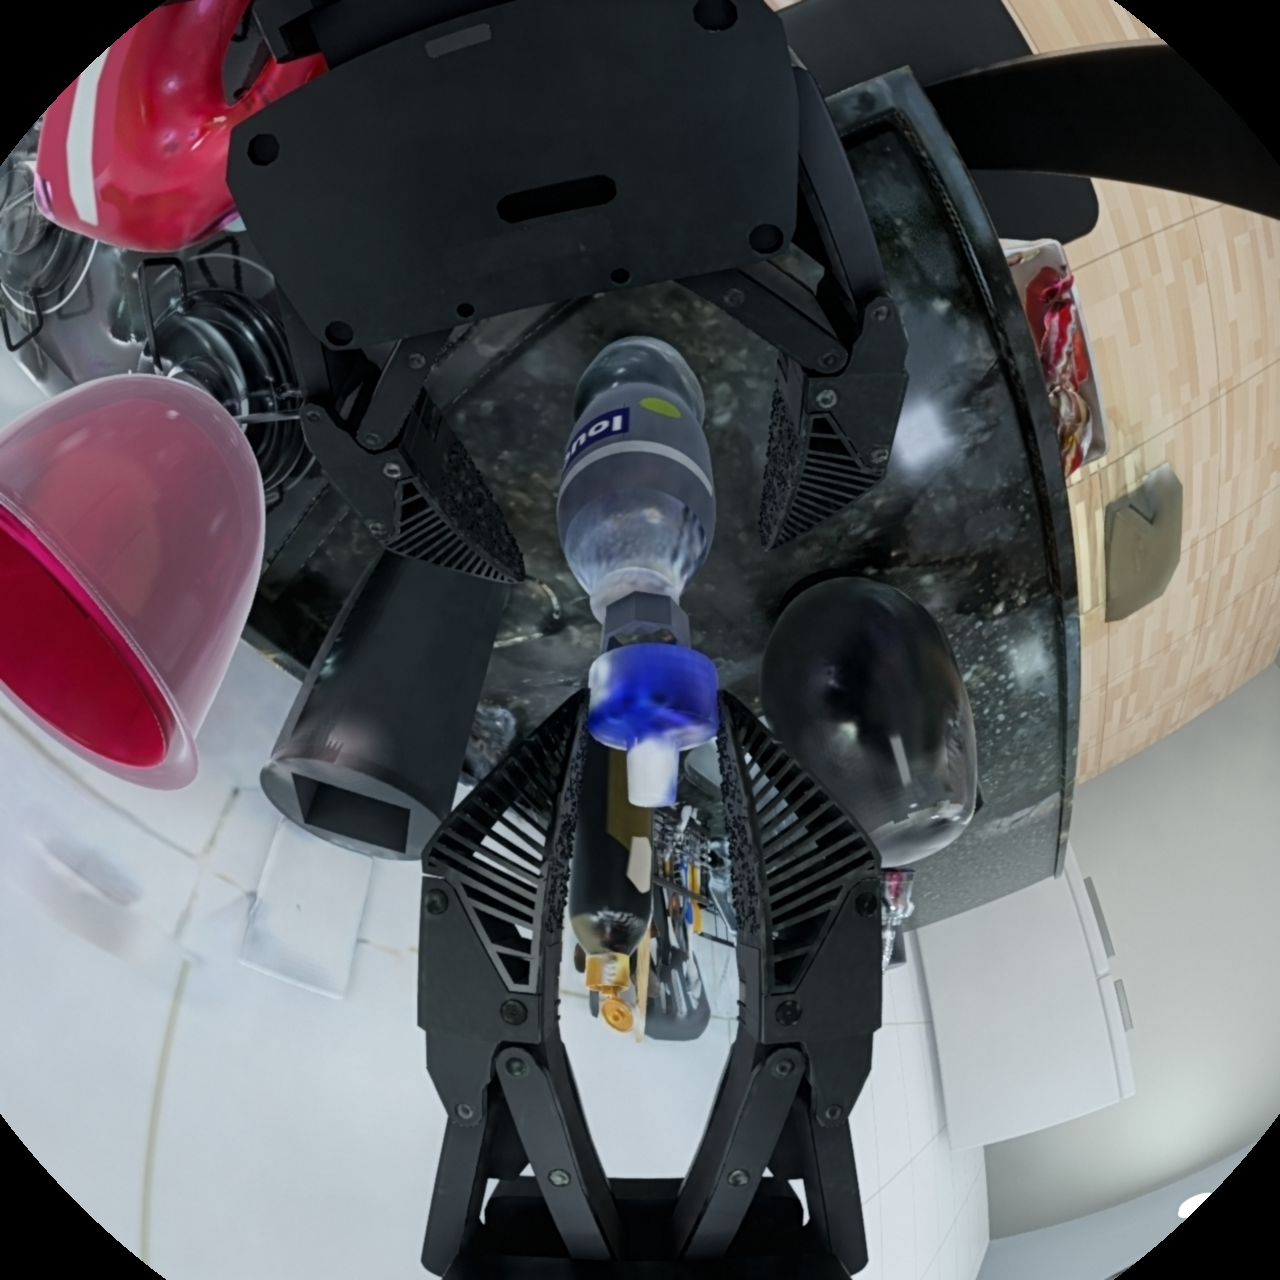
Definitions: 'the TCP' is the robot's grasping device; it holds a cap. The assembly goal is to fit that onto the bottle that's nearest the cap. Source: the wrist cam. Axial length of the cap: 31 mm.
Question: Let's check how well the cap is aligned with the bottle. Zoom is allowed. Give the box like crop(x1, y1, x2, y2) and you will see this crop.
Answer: crop(430, 510, 780, 860)
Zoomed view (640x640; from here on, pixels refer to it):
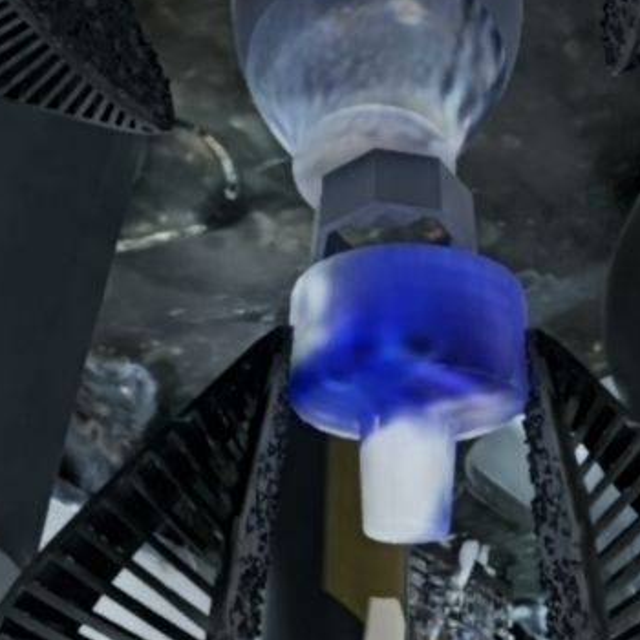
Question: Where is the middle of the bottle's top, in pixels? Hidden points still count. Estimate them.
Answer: x=392, y=263
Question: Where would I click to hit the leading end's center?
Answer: x=408, y=298
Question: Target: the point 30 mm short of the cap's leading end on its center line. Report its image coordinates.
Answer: x=406, y=527
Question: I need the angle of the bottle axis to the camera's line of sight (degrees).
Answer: 45.6°
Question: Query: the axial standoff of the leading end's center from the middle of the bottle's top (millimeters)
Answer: 14.4 mm
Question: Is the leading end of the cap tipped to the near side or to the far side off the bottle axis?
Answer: Near side
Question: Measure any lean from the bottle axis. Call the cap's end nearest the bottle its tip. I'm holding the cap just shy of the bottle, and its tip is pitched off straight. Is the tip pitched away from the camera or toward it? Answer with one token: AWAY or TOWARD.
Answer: TOWARD
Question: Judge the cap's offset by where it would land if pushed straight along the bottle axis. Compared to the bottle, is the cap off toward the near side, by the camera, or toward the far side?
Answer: Toward the near side, 8.3 mm.
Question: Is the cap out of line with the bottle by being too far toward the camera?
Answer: Yes
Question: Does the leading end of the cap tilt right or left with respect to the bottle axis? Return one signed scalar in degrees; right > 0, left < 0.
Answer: +1.0
